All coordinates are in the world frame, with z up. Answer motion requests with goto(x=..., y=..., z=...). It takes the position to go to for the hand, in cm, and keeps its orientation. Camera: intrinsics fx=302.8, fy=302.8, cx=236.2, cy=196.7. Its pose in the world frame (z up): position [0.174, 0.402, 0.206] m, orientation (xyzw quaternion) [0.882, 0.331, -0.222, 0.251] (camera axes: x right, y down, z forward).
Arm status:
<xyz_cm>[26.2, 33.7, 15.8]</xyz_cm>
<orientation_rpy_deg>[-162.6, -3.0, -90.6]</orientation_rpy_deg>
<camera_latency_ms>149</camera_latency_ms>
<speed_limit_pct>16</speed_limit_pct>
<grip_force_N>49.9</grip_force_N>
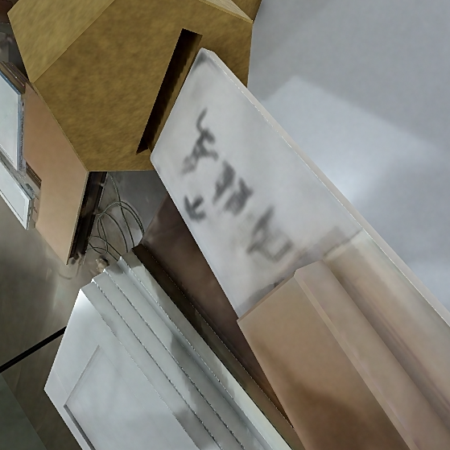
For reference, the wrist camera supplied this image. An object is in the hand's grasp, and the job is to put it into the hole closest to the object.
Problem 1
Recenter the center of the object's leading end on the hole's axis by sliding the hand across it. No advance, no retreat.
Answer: goto(x=26.1, y=33.8, z=16.3)
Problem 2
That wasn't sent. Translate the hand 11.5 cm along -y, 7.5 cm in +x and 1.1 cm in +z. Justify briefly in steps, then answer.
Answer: Now at [26.2, 33.7, 15.8]
Move by [7.5, -11.5, 1.1]
x: 26.2 + 7.5 = 33.7
y: 33.7 - 11.5 = 22.2
z: 15.8 + 1.1 = 16.9
So: goto(x=33.7, y=22.2, z=16.9)
